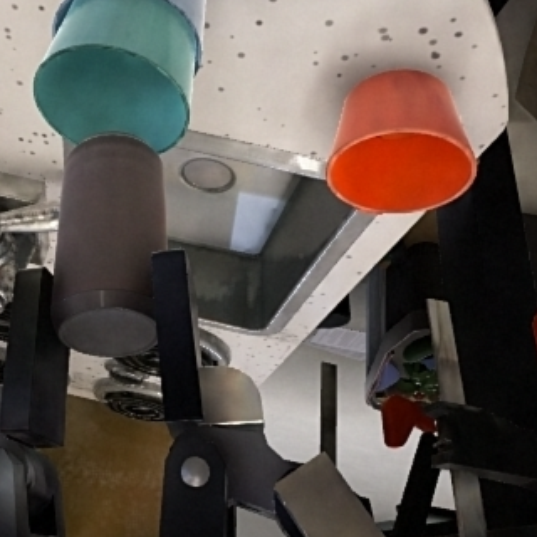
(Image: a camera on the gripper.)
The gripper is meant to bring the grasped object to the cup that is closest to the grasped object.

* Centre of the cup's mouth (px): (110, 107)
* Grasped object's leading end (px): (114, 162)
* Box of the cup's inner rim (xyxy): [36, 49, 185, 155]
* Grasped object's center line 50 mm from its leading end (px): (110, 319)
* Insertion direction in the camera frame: [0.21, -0.83, 0.52]
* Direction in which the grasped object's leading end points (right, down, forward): [0.00, -0.78, 0.63]
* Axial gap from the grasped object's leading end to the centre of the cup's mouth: 19 mm
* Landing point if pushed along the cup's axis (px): (128, 111)
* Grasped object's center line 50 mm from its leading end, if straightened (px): (67, 326)
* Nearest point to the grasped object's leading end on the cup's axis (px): (94, 158)
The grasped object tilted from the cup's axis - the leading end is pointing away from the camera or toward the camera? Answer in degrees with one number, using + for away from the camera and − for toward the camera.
9
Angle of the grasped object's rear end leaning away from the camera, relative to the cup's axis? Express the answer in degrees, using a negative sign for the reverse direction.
-9
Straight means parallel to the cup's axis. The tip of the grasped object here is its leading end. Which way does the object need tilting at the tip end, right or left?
Right
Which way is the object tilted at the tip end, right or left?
Left
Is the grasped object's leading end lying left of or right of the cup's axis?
Right
